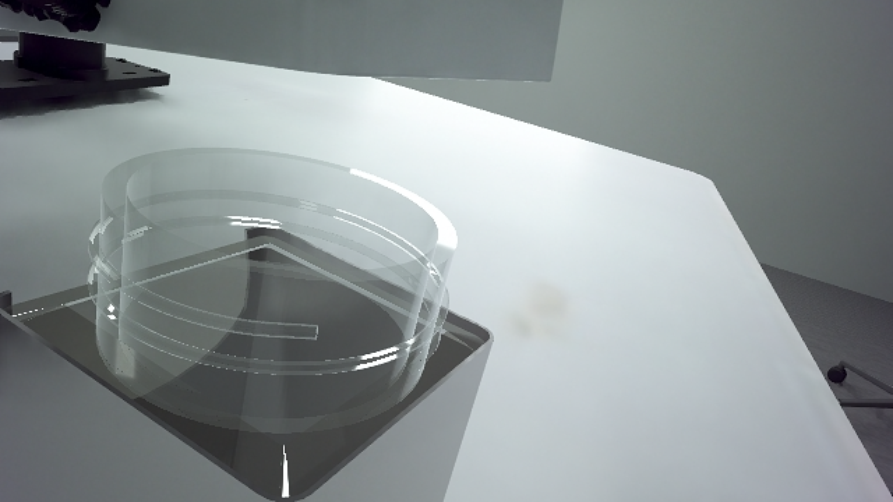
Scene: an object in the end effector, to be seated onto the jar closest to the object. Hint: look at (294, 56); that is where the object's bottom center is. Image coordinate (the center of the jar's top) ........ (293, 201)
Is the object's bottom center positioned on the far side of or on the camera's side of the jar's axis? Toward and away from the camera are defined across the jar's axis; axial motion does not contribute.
far side

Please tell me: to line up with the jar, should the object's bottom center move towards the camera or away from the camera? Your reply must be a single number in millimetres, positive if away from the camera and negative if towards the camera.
-1.2

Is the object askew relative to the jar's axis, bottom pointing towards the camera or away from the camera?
towards

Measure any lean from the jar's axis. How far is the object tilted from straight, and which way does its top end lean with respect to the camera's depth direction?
6 degrees, top end away from the camera
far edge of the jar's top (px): (298, 155)
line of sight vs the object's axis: 88°
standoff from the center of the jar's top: 21.3 mm
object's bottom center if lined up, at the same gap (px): (316, 62)
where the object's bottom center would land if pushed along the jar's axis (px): (273, 195)
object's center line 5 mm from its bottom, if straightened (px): (299, 19)
